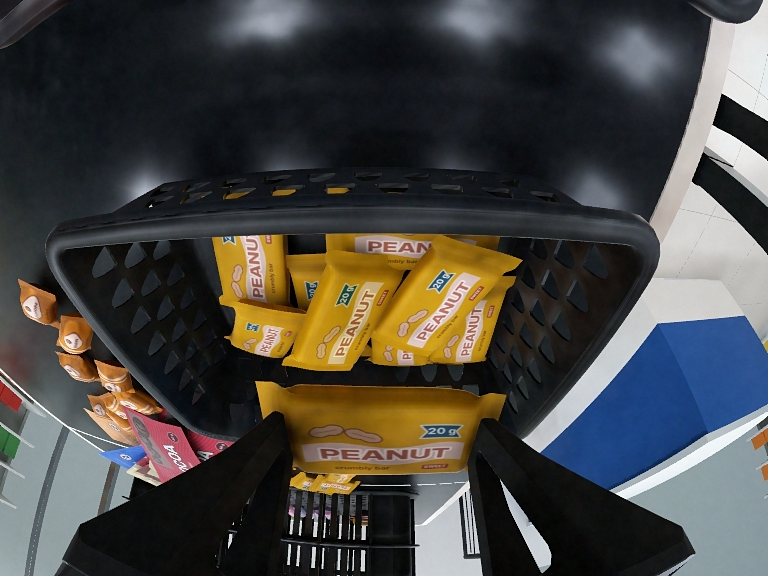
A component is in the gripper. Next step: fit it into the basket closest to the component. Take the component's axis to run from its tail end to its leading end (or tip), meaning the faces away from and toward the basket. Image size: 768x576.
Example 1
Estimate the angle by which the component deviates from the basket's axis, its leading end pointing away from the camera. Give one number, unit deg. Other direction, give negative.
20

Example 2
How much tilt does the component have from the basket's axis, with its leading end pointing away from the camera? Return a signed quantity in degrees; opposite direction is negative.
20

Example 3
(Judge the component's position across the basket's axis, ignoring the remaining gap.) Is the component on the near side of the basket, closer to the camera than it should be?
Yes

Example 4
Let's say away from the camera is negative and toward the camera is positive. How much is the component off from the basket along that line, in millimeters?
+11.9 mm

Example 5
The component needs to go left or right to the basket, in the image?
Left

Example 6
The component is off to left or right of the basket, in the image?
Right

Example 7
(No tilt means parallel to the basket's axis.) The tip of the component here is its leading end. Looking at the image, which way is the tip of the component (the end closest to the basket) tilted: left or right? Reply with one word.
right
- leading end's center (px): (381, 421)
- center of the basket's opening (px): (334, 392)
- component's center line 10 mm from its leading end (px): (381, 444)
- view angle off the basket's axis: 63°
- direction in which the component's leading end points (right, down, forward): [0.00, -0.41, 0.91]
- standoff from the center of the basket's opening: 15.7 mm
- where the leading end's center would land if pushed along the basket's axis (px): (382, 379)
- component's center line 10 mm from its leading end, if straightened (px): (381, 450)
